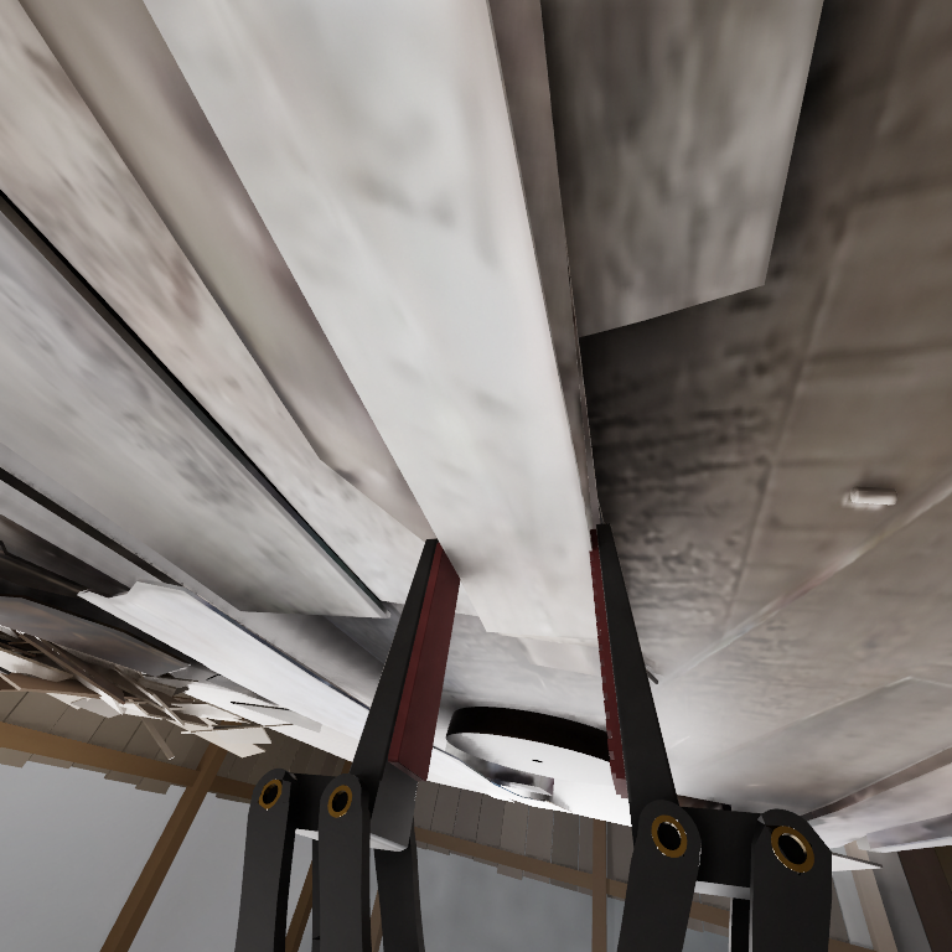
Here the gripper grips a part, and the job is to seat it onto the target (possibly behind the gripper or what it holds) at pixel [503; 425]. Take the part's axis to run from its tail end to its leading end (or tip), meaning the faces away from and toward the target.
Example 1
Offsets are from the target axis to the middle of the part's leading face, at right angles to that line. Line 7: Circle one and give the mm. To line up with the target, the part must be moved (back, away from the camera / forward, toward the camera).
Back, away from the camera, 10.0 mm
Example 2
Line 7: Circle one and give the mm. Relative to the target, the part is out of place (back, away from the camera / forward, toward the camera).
Forward, toward the camera, 10.0 mm
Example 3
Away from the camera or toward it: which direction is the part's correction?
Away from the camera.
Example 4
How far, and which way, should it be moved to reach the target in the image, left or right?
6.0 mm right
